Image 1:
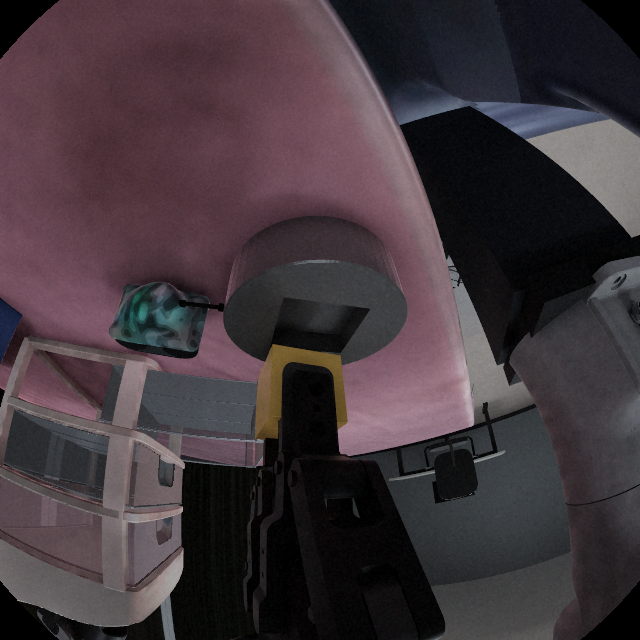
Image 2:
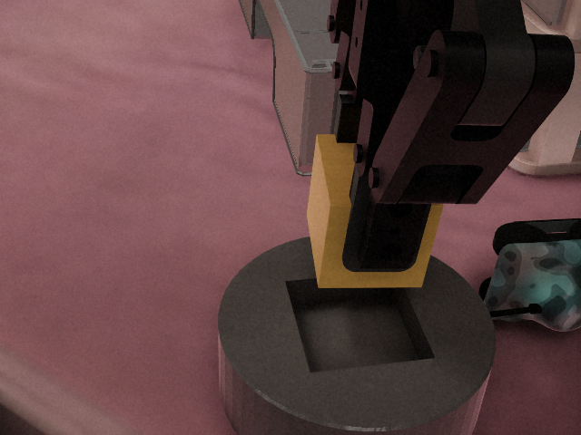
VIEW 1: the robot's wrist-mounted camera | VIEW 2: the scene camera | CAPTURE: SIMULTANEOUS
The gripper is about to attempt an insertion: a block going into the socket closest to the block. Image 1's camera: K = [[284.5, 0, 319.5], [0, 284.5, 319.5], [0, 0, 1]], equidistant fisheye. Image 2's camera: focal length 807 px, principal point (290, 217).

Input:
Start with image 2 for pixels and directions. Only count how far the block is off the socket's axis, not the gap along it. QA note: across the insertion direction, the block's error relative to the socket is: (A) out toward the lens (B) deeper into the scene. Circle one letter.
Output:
B
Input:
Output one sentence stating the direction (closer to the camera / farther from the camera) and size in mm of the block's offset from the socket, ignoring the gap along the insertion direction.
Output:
The block is 19.8 mm farther from the camera.
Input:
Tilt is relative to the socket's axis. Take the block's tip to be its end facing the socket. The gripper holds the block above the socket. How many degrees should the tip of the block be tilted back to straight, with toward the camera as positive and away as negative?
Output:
+3°
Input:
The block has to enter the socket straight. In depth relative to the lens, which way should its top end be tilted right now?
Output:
Away from the lens
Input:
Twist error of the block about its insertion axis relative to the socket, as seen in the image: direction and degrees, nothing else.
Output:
clockwise 6°
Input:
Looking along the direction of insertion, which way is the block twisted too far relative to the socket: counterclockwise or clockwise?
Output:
clockwise
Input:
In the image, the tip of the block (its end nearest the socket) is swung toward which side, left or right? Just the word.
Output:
left
